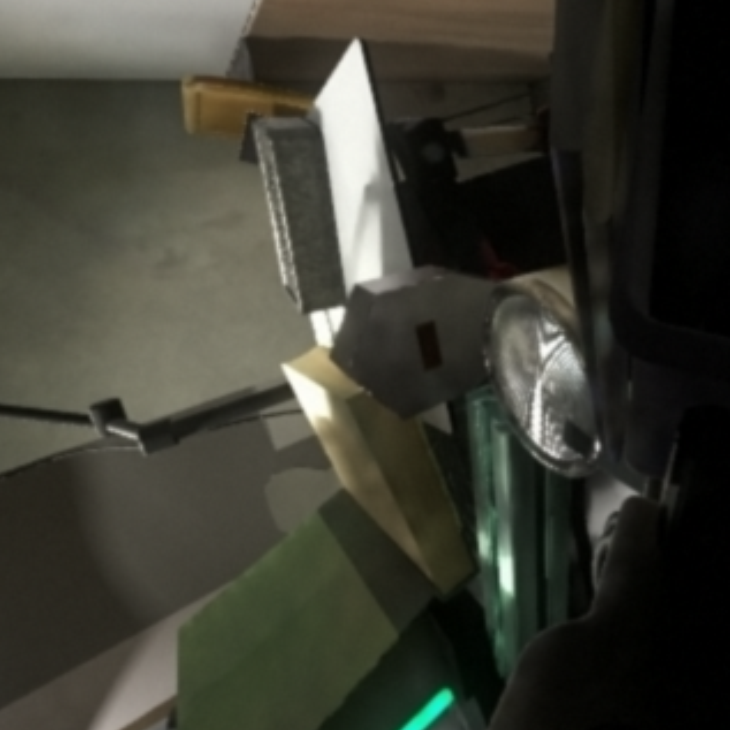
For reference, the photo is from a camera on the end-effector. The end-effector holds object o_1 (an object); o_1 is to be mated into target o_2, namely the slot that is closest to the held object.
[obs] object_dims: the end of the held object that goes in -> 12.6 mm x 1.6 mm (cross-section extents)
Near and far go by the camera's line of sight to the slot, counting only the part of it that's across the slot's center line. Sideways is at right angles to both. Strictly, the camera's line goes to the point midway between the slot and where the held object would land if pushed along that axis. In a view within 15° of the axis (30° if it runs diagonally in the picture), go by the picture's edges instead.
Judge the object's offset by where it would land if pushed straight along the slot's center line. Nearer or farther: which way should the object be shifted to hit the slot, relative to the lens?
Nearer
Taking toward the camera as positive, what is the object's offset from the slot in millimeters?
-4.7 mm
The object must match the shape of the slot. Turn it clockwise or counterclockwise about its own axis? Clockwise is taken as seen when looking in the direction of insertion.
Counterclockwise
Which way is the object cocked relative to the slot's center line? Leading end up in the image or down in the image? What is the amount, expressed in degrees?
Can't tell exactly from this view: probably between 17 deg up and 14 deg down. I'd look again from closer, or from another side.
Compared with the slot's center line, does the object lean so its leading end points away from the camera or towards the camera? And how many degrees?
Hard to tell from this view: probably between 7 deg towards and 29 deg away. I'd look again from closer, or from another side.
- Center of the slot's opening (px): x=429, y=346
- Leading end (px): x=566, y=421
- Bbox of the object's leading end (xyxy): [560, 402, 571, 441]
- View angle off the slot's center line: 28 deg
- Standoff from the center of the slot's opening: 83.6 mm
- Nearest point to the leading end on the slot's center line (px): x=553, y=421
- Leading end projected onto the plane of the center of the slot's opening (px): x=440, y=347
